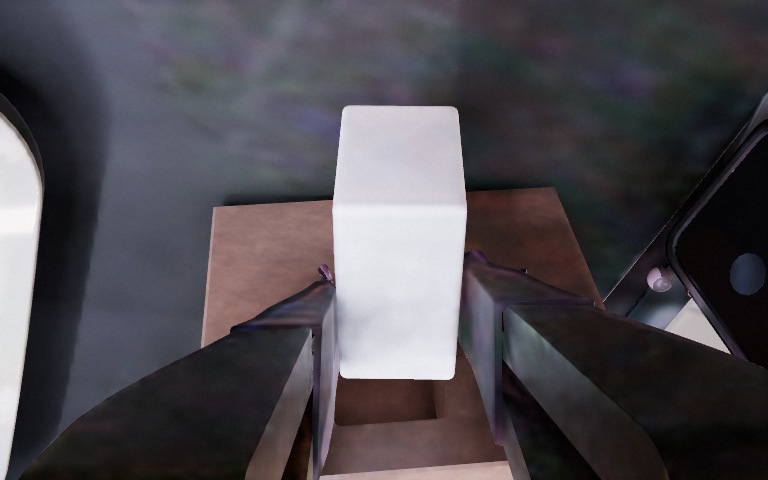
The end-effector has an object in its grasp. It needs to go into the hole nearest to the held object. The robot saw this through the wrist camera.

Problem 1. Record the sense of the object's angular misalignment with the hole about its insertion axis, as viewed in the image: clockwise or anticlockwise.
clockwise
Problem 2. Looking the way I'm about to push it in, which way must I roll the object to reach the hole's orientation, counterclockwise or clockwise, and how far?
Counterclockwise, 6°.
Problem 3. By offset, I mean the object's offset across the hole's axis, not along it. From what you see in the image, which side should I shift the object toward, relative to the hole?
The left
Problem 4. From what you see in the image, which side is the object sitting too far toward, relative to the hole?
The right
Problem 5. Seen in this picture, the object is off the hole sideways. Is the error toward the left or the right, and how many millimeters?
Toward the right, 2.5 mm
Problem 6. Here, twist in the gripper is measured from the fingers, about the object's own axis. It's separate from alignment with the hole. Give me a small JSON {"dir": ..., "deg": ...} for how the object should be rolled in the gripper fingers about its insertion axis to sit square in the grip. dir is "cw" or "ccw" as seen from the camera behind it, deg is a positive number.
{"dir": "ccw", "deg": 4}
